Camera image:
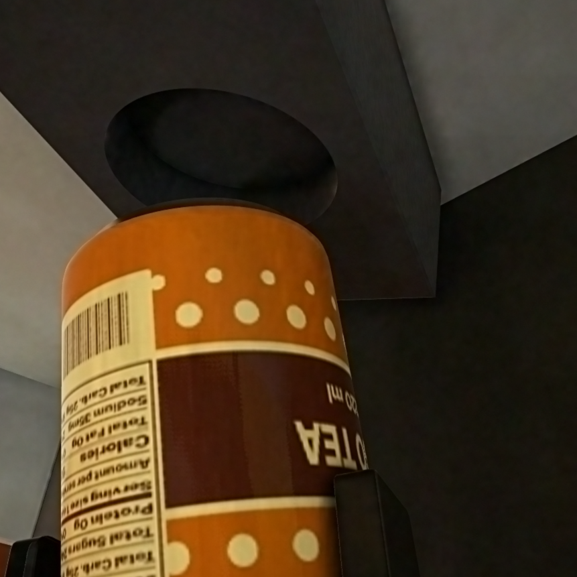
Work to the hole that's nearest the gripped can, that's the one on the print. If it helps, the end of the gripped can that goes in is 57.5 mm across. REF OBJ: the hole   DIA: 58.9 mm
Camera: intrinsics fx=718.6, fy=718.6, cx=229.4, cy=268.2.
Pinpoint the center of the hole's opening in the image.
(219, 172)

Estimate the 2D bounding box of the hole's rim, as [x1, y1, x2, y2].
[104, 88, 337, 236]

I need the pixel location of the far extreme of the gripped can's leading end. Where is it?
(184, 303)

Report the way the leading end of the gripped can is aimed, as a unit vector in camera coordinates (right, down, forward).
[-0.11, -0.88, 0.46]

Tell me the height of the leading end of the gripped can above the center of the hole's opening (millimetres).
29.0

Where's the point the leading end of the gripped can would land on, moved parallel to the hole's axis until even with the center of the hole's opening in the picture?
(219, 153)

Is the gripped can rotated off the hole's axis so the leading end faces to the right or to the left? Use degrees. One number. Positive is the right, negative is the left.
-17

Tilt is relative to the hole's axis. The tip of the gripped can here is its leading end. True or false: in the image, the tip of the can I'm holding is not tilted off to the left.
False

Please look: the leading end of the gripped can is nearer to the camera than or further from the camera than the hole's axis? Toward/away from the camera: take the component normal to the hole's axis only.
nearer

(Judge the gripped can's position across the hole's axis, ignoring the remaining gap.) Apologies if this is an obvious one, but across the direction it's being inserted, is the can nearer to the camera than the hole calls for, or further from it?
nearer

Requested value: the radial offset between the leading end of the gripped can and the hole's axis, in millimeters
7.8
